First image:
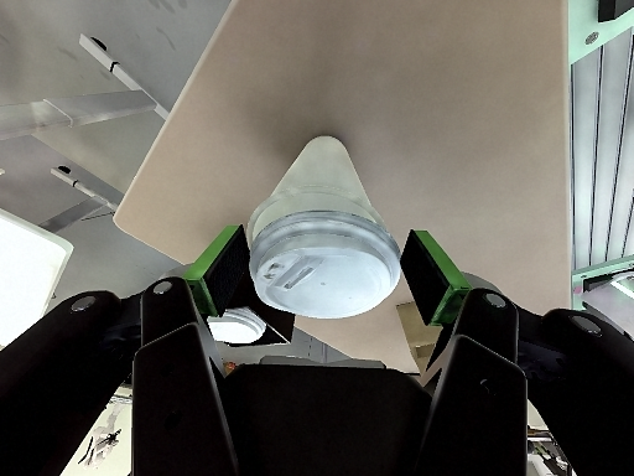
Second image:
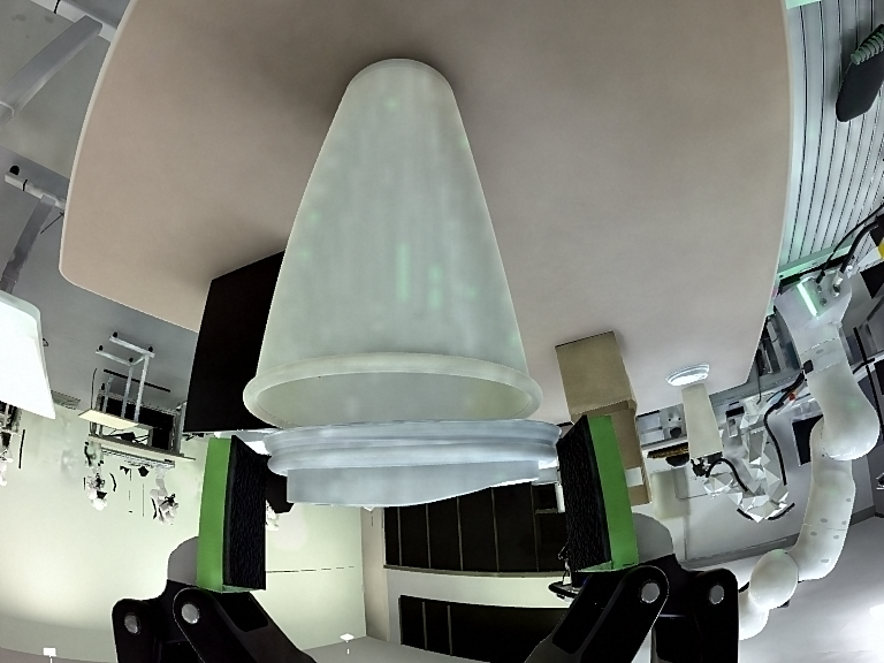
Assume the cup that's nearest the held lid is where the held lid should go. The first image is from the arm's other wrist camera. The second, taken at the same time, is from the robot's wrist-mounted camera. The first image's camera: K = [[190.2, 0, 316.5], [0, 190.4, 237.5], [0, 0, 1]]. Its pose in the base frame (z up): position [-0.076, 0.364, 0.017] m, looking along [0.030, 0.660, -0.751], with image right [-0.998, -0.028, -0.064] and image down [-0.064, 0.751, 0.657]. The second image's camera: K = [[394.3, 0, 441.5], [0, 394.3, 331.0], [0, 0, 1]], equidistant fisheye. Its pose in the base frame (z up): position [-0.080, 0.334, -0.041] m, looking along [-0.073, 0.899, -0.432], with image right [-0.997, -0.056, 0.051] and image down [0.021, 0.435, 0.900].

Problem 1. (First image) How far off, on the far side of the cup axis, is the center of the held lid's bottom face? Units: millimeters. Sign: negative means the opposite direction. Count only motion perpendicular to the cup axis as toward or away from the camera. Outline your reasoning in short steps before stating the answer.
The first image: leading end at (323, 270), cup at (316, 252)
The second image: leading end at (412, 447), cup at (393, 419)
Let g be the gap along the axis, d the offset away from the first image's camera, and s the offset to the right in the first image
s ≈ 5.3 mm
In the first image it looks 10.7 mm out along the axis: 0.72 g + 0.7 d - 0.02 s = 10.7
In the second image it looks 9.1 mm out along the axis: 0.97 g + 0.23 d - 0.01 s = 9.1
Solving: g = 7.6 mm, d = 7.6 mm
Answer: 7.6
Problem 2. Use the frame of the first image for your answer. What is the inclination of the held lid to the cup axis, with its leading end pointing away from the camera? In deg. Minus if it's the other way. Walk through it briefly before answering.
If it were straight, the held lid would be seen about 51° from end-on
It's seen about 52° from end-on
Its back end leans 52 - 51 = 1° away from the camera, so its leading end points toward the camera
Answer: -1
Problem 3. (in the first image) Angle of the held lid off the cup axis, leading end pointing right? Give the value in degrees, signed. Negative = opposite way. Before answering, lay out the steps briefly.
Leading end at (323, 270)
10 mm back along its center line: (323, 283)
If it were straight, that would be at (323, 283)
The difference has a component of 0.2 px right
At about 1.68 px/mm, that's 0.2 / 1.68 = 0.1 mm
Its back end leans asin(0.1 / 10) = 1° that way, so its leading end points left
Answer: -1
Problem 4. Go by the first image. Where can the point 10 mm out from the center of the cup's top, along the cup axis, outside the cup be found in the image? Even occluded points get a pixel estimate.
(315, 264)
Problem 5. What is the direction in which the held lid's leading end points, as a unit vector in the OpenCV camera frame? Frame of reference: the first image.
[0.05, -0.68, 0.73]
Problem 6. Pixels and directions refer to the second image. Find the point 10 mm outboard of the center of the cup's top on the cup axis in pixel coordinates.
(394, 452)
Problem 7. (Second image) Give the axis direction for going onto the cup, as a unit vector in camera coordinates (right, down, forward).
[-0.05, -0.90, 0.43]
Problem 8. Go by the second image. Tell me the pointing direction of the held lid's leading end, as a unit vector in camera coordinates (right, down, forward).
[-0.06, -0.91, 0.41]
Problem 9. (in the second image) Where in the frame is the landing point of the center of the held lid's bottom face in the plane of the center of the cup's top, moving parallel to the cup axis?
(411, 424)
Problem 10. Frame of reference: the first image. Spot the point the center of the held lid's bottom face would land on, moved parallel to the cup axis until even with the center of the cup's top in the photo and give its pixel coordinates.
(324, 261)
